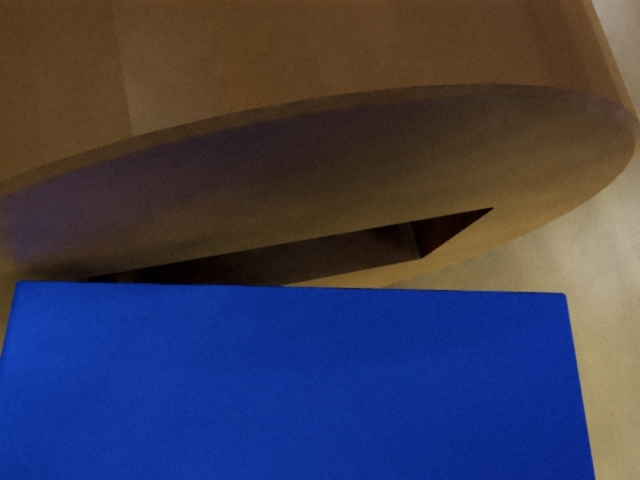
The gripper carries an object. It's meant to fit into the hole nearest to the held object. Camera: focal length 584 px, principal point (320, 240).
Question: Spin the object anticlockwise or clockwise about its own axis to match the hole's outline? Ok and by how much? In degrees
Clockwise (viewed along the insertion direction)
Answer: Clockwise, 7 degrees

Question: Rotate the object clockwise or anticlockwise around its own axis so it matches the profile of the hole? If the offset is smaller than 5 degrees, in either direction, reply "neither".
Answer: Clockwise

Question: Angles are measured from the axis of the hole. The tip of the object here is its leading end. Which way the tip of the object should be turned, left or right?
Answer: It should be turned to the left.

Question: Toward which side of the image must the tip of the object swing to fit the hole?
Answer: Left

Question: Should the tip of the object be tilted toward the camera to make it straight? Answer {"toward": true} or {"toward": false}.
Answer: {"toward": true}

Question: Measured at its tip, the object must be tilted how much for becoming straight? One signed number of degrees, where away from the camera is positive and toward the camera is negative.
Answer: -8°

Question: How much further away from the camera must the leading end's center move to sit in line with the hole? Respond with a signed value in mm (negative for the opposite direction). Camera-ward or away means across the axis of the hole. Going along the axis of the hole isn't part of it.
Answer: 13.7
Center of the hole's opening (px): (280, 268)
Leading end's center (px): (295, 320)
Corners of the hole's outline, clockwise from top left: (50, 284), (496, 206), (422, 258), (94, 321)
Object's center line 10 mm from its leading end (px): (293, 394)
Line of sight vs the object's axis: 76 degrees
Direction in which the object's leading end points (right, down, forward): [0.00, -0.93, 0.38]
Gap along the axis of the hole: 10.5 mm
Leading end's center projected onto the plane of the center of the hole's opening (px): (279, 248)
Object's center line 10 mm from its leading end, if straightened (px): (311, 393)
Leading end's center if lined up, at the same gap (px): (293, 330)
